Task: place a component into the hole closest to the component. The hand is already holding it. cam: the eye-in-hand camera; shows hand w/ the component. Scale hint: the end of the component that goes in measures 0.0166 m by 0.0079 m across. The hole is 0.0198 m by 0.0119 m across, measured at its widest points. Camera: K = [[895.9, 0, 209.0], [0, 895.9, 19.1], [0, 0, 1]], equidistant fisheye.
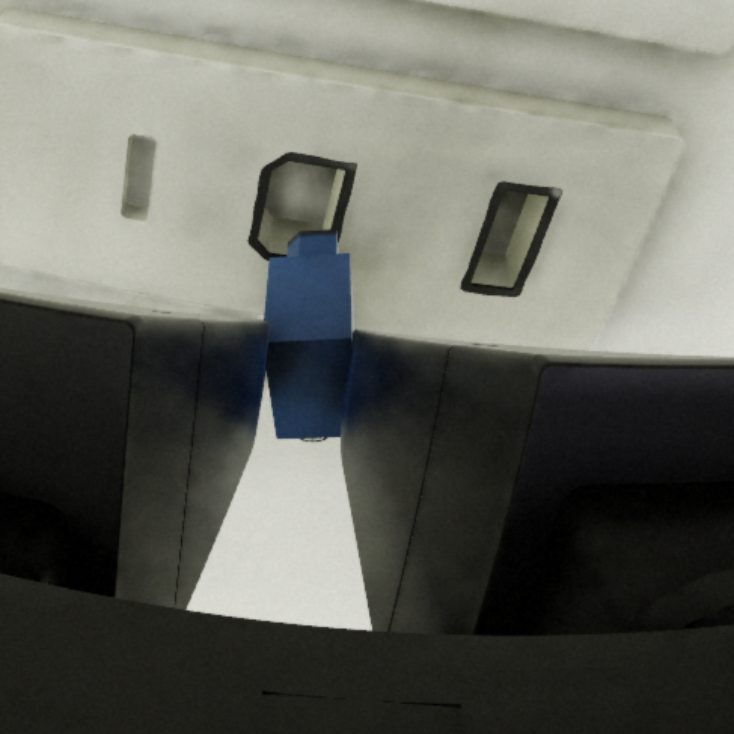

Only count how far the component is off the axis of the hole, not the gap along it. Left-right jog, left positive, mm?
3.1 mm
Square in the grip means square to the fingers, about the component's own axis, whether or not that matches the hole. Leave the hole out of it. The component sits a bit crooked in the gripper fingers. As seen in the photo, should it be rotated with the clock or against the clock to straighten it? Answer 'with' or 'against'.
with
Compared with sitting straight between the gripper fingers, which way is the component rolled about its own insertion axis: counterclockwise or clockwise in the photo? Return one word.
counterclockwise
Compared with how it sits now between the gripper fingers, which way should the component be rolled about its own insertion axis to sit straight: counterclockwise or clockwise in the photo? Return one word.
clockwise
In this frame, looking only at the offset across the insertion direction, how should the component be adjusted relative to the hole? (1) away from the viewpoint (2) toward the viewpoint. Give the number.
2
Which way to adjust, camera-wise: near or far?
Near.
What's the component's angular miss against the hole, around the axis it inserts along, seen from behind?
16 degrees counterclockwise
